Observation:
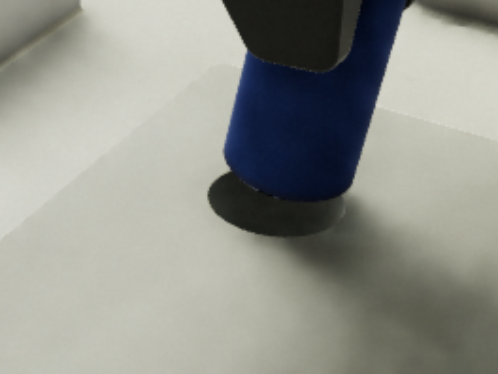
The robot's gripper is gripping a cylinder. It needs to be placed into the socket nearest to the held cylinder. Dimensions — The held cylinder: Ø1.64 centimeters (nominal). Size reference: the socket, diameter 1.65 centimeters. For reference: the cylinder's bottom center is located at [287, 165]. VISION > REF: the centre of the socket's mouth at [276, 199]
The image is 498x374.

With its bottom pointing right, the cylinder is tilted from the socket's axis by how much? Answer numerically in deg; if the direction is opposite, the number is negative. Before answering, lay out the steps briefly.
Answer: Bottom at [287, 165]
10 mm back along its center line: [306, 97]
If it were straight, that would be at [295, 93]
The difference has a component of 10.8 px right
At about 8.37 px/mm, that's 10.8 / 8.37 = 1.3 mm
Its tail end leans asin(1.3 / 10) = 7° that way, so its bottom points left
=> -7
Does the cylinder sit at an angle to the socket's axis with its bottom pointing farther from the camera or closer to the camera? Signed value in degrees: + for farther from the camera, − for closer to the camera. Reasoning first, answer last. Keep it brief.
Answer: If it were straight, the cylinder would be seen about 60° from end-on
It's seen about 58° from end-on
Its tail end leans 60 - 58 = 2° closer to the camera, so its bottom points farther from the camera
=> 2
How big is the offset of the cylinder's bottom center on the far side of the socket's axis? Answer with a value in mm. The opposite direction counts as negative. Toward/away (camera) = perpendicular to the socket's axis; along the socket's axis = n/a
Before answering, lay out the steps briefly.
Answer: Bottom at [287, 165], socket at [276, 199]
Gap along the axis ≈ 4.2 mm
Pushed straight in, it lands at [284, 194]
Its miss has a component of 5.8 px farther from the camera
Scale that way ≈ 4.13 px/mm
Offset = 5.8 / 4.13 = 1.4 mm
=> 1.4
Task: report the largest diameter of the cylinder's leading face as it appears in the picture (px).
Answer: 134 px
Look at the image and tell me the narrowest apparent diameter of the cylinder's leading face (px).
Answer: 72 px
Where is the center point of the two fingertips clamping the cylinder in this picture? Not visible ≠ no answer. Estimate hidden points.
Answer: [332, 27]
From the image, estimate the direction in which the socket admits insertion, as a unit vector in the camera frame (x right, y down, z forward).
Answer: [-0.05, 0.86, 0.50]
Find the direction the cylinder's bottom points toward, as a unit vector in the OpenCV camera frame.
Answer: [-0.17, 0.81, 0.55]
